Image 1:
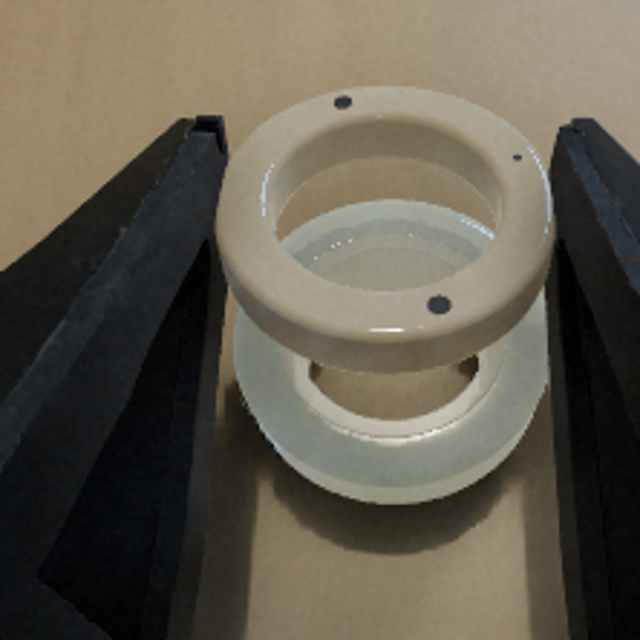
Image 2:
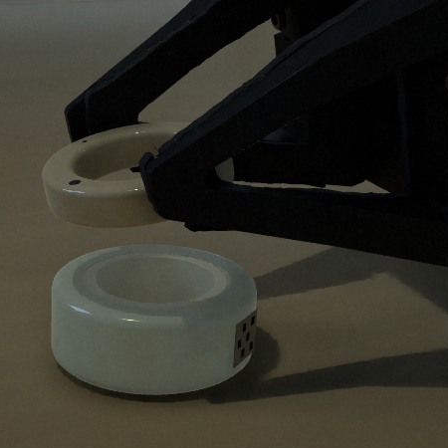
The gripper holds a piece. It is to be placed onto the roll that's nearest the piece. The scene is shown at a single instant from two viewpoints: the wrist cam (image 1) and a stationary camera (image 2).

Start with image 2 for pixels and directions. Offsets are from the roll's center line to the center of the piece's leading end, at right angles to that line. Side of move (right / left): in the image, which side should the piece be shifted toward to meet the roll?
Right
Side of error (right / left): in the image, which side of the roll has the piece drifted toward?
Left
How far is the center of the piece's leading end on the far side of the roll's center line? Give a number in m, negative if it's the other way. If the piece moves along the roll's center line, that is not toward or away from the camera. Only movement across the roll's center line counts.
-0.0018
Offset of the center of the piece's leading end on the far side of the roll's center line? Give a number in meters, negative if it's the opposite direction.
-0.0018
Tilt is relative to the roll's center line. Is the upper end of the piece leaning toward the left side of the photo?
Yes
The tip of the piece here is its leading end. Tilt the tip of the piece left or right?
Left
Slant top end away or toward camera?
away
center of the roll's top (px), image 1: (391, 330)
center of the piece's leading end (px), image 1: (386, 239)
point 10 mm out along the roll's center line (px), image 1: (390, 303)
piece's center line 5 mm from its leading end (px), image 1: (385, 212)
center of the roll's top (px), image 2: (156, 278)
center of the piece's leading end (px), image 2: (142, 190)
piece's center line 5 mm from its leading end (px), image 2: (138, 168)
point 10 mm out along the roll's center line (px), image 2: (157, 235)
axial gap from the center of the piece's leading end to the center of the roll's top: 0.0207 m
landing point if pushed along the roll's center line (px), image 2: (139, 281)
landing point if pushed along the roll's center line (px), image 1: (390, 305)
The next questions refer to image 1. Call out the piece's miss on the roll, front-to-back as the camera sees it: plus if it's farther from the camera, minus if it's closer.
+3.9 mm
